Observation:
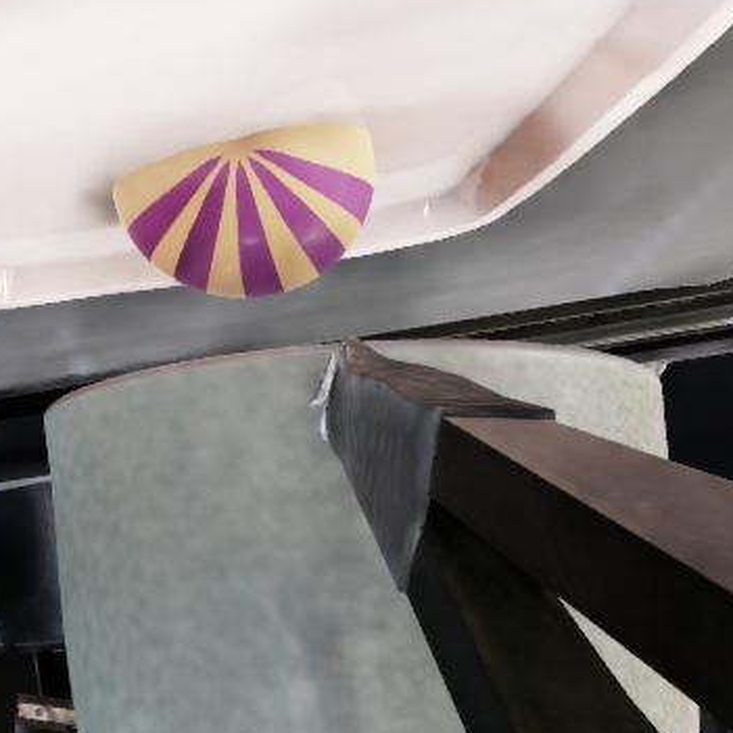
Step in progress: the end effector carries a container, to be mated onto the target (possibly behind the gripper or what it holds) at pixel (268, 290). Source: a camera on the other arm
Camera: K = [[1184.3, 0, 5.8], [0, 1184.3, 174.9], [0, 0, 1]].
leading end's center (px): (336, 405)
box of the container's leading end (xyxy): [46, 334, 657, 449]
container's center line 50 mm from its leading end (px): (363, 657)
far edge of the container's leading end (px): (339, 448)
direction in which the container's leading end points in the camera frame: [-0.01, -0.93, 0.37]
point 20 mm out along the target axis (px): (289, 383)

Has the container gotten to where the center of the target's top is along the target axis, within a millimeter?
no
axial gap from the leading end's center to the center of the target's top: 25.1 mm
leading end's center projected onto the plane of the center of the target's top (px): (309, 291)

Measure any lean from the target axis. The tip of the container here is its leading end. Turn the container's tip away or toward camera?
toward

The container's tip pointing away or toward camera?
away

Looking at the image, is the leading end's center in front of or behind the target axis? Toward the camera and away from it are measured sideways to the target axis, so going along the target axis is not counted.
behind

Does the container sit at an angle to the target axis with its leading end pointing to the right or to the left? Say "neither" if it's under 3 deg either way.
right

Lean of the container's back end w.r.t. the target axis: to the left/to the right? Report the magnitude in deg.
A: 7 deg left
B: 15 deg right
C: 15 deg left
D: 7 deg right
A
